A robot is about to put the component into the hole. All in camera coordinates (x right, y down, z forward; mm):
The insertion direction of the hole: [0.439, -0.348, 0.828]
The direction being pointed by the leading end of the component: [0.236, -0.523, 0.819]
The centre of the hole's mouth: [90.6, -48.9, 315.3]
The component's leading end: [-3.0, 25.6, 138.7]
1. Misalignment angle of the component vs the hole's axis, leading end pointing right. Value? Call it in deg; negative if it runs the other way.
-12
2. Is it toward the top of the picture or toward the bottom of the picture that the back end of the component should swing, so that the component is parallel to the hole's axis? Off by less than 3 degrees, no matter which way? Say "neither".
up
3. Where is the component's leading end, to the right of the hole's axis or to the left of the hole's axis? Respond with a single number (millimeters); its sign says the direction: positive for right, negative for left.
0
